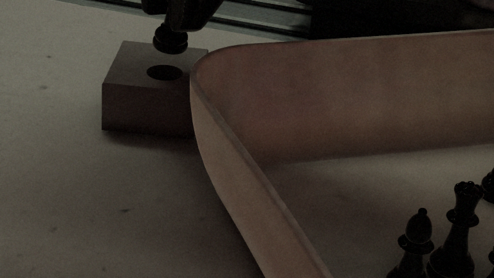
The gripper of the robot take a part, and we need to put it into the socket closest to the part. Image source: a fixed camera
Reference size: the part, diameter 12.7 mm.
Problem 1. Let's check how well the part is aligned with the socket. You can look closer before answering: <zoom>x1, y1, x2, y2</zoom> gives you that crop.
<zoom>120, 20, 220, 120</zoom>
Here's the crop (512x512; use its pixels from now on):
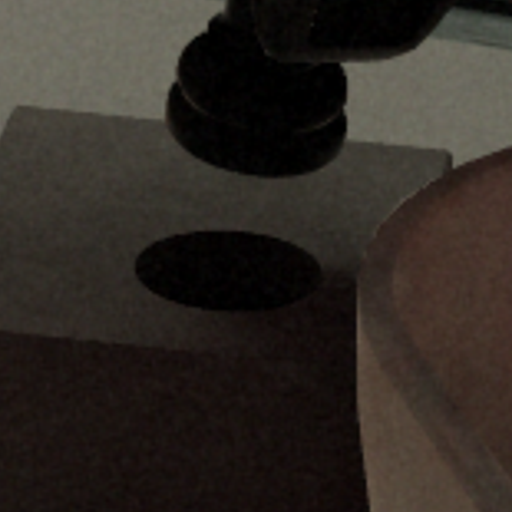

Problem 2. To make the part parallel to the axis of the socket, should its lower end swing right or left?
right

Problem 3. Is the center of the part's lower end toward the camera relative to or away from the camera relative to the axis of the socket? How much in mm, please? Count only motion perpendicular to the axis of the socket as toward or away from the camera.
2 mm away

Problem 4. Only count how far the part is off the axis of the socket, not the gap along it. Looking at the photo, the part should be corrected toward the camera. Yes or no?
Yes

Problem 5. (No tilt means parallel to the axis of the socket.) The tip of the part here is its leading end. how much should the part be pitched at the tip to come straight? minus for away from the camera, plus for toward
+5°
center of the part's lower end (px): (253, 134)
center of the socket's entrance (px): (228, 270)
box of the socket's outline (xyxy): [134, 230, 323, 311]
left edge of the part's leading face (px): (163, 122)
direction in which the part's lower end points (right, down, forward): [-0.19, 0.81, 0.56]
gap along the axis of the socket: 10 mm
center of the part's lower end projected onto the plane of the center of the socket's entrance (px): (247, 262)
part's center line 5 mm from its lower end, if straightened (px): (256, 69)
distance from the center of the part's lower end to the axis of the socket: 2 mm
